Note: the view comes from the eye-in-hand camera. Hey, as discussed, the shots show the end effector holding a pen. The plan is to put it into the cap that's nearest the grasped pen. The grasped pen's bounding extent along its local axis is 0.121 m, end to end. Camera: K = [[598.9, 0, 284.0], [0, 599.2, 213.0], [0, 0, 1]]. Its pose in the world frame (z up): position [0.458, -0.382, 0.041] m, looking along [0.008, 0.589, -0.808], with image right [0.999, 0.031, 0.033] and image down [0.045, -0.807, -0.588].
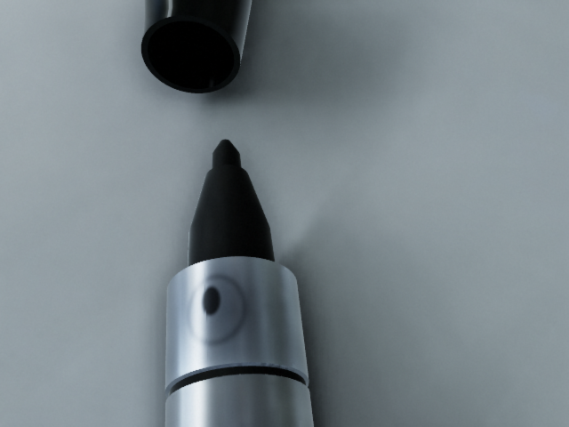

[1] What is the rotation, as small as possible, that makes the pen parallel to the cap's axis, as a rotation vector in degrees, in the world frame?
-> [0, 0, -7]
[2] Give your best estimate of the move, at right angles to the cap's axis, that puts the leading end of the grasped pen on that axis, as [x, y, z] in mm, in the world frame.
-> [-6.9, 0.0, 0.3]
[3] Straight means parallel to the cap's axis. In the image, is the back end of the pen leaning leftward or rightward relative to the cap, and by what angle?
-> Rightward, 7°
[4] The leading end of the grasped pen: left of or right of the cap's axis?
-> right
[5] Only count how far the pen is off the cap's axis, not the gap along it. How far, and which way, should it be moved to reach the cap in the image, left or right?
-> 6.8 mm left
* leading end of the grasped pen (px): (225, 141)
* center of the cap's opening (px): (191, 56)
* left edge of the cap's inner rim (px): (147, 48)
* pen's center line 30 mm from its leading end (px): (235, 338)
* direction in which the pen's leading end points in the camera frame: [-0.10, -0.82, 0.57]
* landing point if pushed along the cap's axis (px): (234, 60)
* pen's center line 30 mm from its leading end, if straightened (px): (201, 338)
